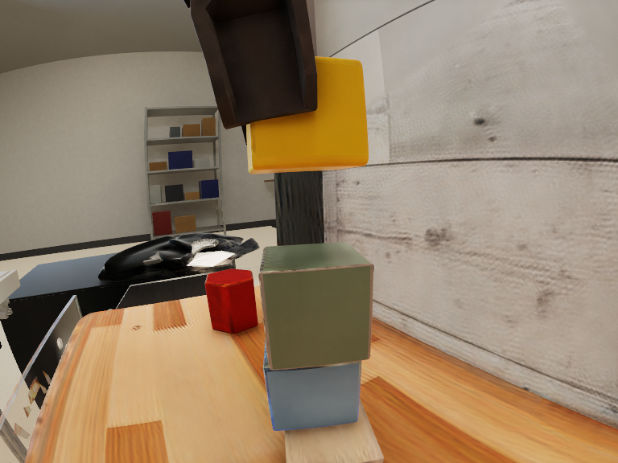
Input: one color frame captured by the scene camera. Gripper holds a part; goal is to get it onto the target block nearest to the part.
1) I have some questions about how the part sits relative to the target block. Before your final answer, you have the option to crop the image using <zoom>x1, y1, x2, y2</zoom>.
<zoom>200, 40, 470, 310</zoom>
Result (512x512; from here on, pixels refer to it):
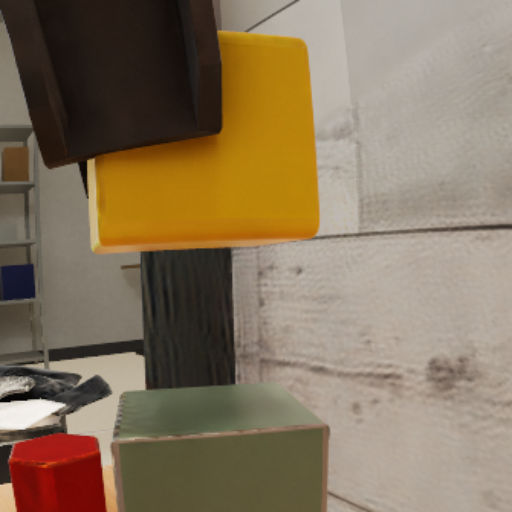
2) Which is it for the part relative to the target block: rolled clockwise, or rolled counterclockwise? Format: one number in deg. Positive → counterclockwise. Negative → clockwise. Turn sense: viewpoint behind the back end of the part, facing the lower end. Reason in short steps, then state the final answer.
Across its lower end, its midline runs from [94, 251] to [283, 242]
Matched to the target block, that would run from [94, 252] to [287, 242]
So it's rolled about 7° counterclockwise
Answer: 7
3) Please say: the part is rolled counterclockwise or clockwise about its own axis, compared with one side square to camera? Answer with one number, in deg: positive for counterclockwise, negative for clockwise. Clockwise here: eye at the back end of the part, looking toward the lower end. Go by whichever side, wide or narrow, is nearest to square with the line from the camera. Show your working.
Across its lower end, its midline runs from [94, 251] to [283, 242]
Square to the camera, that would run from [95, 252] to [289, 242]
So it's rolled about 12° counterclockwise
Answer: 12
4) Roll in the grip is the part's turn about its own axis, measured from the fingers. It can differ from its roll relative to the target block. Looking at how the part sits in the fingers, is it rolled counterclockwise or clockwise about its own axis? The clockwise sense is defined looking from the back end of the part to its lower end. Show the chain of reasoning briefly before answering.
Across its lower end, its midline runs from [94, 251] to [283, 242]
Square in the fingers, that would run from [94, 252] to [288, 242]
So it's rolled about 9° counterclockwise
Answer: Counterclockwise
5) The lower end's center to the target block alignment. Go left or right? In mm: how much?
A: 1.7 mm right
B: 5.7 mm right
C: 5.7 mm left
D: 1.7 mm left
A
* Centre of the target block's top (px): [210, 405]
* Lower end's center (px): [192, 245]
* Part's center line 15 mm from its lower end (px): [187, 148]
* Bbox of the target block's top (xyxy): [108, 380, 333, 440]
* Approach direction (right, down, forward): [0.04, 0.99, 0.17]
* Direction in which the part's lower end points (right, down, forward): [0.05, 0.98, 0.17]
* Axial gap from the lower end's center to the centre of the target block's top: 24.6 mm
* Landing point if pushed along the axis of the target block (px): [199, 406]
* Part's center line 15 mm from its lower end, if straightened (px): [188, 148]
